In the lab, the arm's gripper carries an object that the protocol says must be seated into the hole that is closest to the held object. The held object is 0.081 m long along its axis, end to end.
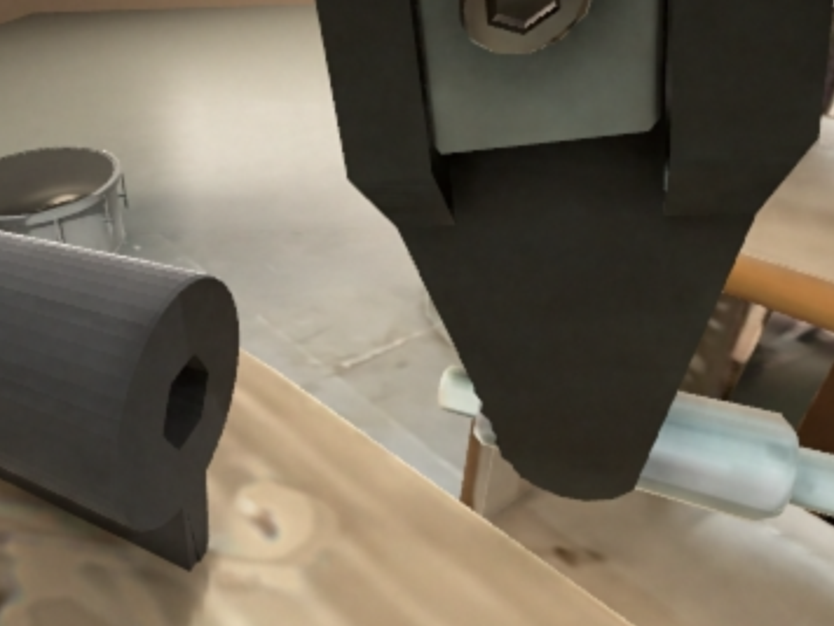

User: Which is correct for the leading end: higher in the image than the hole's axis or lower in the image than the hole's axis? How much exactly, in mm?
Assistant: higher, 9.2 mm
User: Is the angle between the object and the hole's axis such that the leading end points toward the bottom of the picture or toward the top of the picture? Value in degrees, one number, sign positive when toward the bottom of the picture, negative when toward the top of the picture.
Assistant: 0
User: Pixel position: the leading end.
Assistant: (440,386)
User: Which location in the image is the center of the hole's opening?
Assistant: (186,402)
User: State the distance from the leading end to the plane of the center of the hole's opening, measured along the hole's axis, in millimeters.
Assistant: 25.4 mm
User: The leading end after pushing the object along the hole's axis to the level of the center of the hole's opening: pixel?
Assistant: (202,325)
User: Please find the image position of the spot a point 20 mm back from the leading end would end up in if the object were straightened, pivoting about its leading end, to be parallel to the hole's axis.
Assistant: (717,456)
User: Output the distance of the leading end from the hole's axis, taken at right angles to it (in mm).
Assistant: 9.3 mm
